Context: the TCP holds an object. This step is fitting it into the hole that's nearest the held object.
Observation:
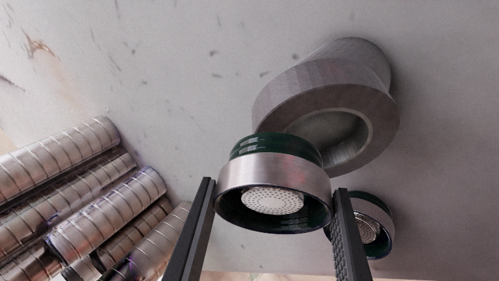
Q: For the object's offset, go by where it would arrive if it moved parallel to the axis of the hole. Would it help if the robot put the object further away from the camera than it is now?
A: Yes

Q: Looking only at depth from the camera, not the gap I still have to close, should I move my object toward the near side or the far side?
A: Toward the far side.

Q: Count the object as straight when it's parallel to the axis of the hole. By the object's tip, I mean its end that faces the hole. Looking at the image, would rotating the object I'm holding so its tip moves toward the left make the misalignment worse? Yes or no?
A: No

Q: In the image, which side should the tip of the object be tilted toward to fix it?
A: Left
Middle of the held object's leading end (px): (274, 160)
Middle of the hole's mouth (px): (323, 143)
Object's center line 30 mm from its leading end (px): (271, 202)
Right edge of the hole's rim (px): (368, 133)
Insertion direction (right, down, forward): [-0.04, -0.75, 0.66]
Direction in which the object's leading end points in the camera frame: [0.12, -0.79, 0.61]
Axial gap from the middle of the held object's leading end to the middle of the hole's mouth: 15 mm
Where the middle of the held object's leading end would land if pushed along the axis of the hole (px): (272, 142)
